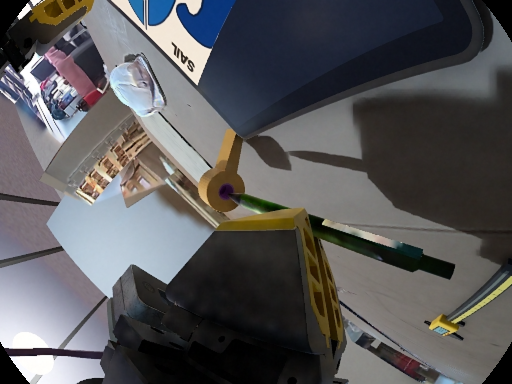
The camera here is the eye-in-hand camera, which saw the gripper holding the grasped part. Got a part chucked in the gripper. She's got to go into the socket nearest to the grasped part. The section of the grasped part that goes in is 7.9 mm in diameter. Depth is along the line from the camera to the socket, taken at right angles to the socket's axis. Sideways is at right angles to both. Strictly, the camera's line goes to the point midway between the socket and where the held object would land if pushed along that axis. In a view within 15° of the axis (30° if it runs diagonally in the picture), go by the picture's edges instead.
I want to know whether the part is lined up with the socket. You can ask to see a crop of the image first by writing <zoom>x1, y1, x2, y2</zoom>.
<zoom>170, 150, 270, 250</zoom>
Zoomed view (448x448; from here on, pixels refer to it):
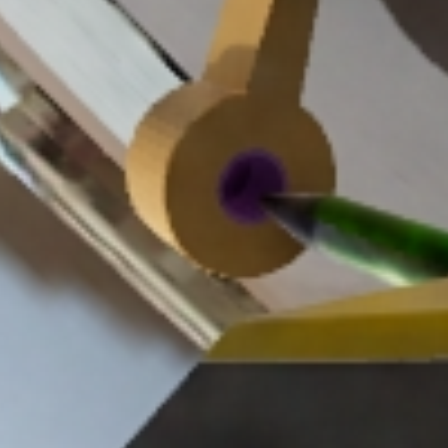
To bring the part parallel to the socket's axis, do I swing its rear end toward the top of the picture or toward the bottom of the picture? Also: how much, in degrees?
Down, 4°
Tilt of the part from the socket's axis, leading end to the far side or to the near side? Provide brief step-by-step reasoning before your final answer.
If it were straight, the part would be seen about 28° from end-on
It's seen about 32° from end-on
Its rear end leans 32 - 28 = 4° to the far side, so its leading end points to the near side
So: Near side
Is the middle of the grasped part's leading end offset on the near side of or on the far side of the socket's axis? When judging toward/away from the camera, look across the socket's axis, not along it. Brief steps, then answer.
Leading end at (263, 200), socket at (253, 187)
Gap along the axis ≈ 9.9 mm
Pushed straight in, it lands at (240, 189)
Its miss has a component of 10.9 px to the near side
Scale that way ≈ 4.87 px/mm
Offset = 10.9 / 4.87 = 2.2 mm
So: Near side
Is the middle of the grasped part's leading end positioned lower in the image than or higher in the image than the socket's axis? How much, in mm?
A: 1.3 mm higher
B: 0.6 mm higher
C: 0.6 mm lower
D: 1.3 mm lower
D
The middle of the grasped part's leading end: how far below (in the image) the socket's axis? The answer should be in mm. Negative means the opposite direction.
1.3
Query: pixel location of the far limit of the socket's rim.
(279, 200)
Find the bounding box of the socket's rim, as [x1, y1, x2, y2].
[224, 156, 282, 218]
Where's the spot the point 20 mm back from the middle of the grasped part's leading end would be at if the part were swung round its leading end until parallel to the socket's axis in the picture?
(317, 227)
